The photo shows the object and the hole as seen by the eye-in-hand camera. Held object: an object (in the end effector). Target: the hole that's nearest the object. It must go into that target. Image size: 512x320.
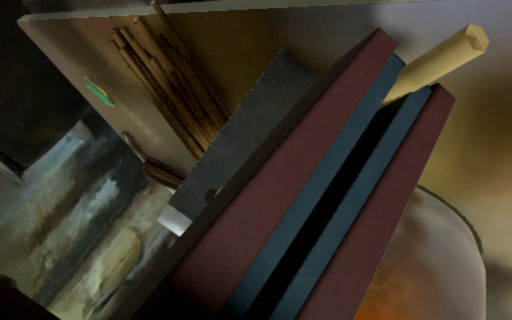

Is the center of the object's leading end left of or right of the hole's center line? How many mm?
0.7 mm left

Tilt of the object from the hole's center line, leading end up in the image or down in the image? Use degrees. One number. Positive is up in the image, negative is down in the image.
1.4

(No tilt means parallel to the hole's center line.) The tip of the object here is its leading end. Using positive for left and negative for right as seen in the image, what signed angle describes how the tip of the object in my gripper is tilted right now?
3.4°

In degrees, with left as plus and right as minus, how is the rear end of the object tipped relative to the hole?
-3.4°

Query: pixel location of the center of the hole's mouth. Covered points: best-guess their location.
(214, 198)

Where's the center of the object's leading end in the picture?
(215, 196)

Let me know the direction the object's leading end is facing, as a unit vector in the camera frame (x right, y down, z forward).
[-0.35, 0.24, 0.91]

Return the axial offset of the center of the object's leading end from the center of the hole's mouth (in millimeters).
5.4

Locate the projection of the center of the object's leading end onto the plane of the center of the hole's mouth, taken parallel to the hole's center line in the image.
(213, 199)

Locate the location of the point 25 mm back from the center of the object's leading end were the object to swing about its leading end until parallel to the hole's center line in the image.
(229, 184)
